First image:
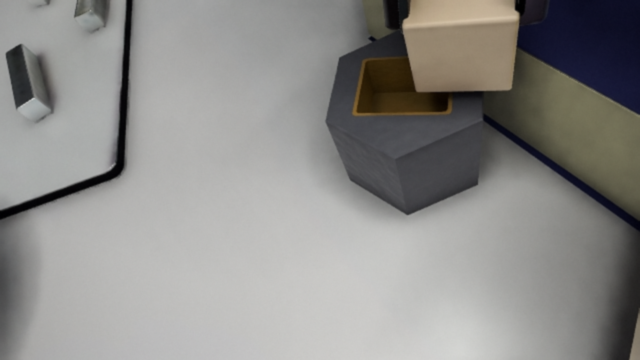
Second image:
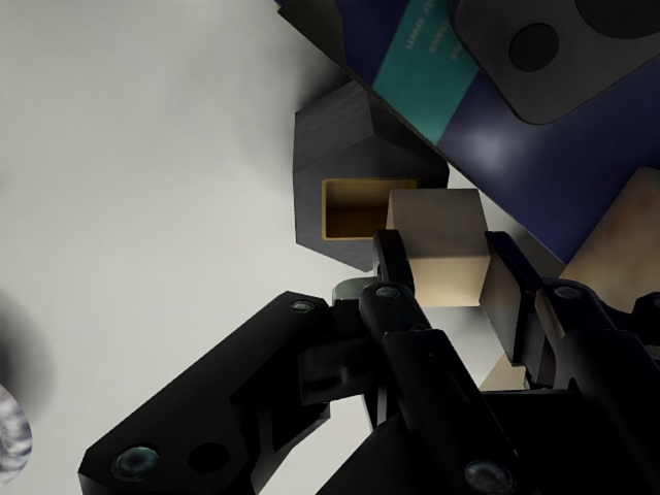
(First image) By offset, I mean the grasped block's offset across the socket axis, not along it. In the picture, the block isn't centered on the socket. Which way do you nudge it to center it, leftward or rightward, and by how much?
Leftward, 18.6 mm

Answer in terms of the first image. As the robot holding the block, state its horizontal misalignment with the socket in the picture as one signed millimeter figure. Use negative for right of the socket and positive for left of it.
-18.6 mm

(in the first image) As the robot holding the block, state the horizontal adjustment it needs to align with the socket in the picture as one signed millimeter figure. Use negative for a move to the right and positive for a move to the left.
+18.6 mm

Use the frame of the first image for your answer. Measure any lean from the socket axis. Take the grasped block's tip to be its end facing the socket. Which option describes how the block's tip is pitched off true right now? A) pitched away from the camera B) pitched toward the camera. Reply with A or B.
A
